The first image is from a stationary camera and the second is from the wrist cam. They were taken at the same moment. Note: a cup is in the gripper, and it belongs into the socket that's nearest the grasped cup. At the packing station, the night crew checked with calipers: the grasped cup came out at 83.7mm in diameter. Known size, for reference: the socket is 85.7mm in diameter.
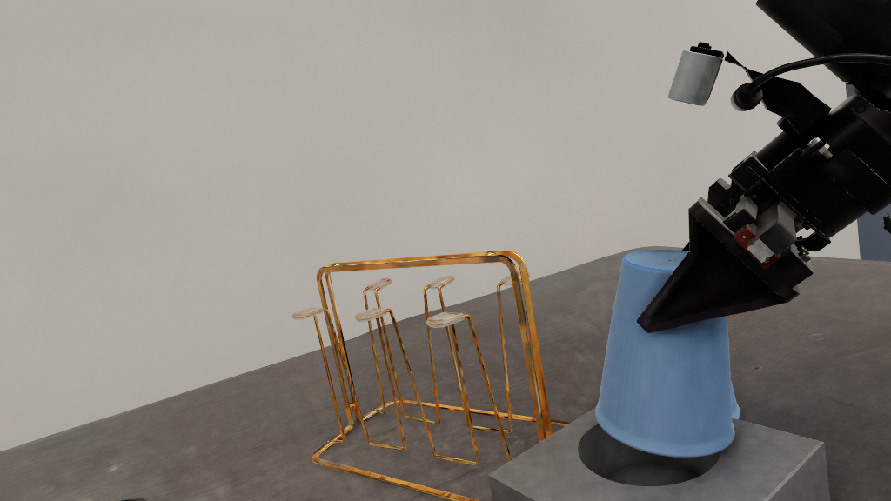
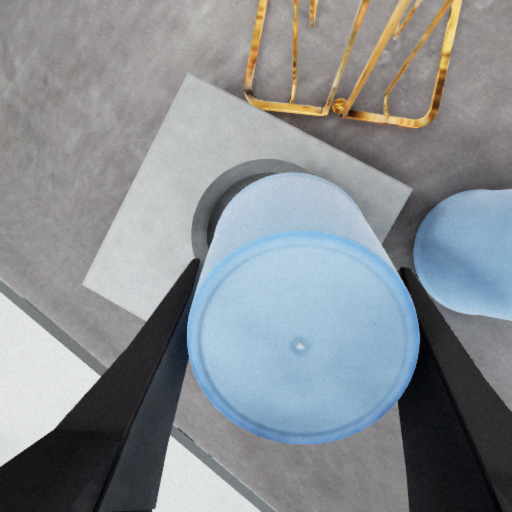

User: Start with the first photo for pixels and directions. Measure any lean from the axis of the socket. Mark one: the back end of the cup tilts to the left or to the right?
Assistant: right
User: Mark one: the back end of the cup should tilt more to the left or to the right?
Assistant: left
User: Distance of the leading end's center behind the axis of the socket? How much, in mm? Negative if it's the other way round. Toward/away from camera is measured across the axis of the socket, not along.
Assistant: 12.2
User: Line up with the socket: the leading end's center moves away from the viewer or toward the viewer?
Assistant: Toward
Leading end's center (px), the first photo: (661, 420)
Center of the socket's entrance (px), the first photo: (646, 445)
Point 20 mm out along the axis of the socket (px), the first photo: (641, 416)
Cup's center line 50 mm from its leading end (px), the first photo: (666, 348)
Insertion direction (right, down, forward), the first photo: [0.20, 0.97, 0.15]
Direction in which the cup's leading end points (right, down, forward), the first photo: [0.03, 0.98, 0.22]
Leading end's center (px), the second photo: (290, 252)
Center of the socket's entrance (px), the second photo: (265, 235)
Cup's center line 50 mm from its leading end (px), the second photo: (293, 279)
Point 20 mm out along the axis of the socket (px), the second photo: (263, 234)
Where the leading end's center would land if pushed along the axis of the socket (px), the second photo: (290, 252)
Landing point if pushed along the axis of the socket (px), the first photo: (664, 434)
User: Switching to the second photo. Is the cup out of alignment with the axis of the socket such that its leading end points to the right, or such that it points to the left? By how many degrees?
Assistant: Left, 0.9°
